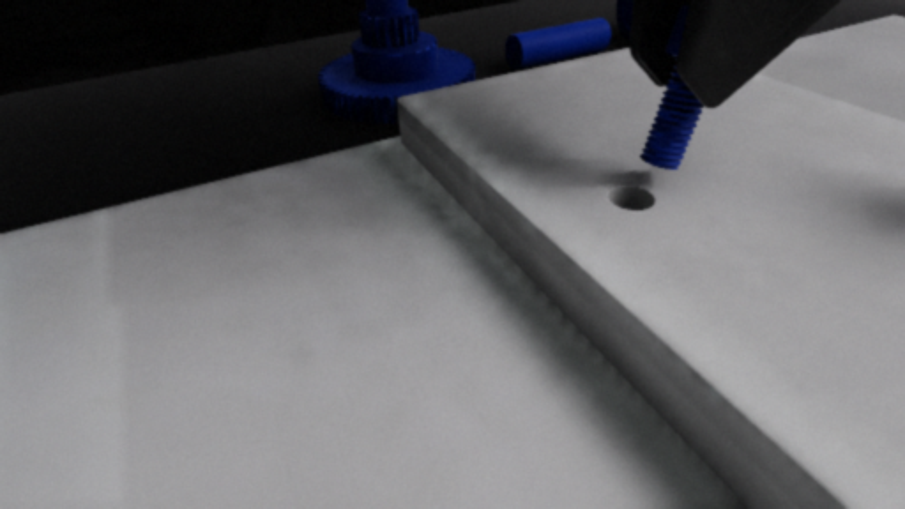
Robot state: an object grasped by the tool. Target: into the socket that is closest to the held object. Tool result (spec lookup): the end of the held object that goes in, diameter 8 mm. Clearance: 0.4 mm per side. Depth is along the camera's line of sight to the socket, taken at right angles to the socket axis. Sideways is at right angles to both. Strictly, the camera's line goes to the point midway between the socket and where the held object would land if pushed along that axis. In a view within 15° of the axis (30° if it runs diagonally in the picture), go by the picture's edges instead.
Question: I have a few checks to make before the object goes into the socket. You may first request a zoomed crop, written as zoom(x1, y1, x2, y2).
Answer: zoom(550, 80, 740, 270)
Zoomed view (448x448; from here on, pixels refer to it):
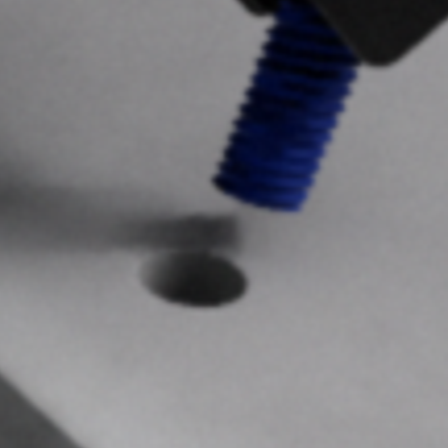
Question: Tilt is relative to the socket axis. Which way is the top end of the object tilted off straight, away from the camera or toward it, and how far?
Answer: Away from the camera, 13 degrees
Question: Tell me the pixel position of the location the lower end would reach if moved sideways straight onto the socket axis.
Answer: (202, 231)
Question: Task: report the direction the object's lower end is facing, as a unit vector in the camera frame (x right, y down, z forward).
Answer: [-0.16, 0.86, 0.49]
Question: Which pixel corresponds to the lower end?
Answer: (256, 195)
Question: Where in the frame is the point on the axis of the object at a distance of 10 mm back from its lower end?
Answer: (300, 82)
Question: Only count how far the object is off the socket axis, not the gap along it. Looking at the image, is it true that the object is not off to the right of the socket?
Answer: No
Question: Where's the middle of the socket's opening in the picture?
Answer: (191, 276)
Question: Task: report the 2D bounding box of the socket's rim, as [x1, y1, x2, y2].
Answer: [137, 248, 245, 305]
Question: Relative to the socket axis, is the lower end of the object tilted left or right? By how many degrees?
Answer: 6 deg left
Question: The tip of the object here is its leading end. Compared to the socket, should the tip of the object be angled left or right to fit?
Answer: Right.
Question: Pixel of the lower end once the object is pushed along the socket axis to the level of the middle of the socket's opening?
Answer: (244, 239)
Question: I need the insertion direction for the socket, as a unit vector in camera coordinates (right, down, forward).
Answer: [0.03, 0.77, 0.64]
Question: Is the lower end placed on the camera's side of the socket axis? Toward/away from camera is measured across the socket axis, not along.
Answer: No
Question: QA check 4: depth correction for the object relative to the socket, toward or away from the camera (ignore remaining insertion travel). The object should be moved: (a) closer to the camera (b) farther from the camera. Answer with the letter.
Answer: a
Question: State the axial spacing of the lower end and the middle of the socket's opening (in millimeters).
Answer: 4.5
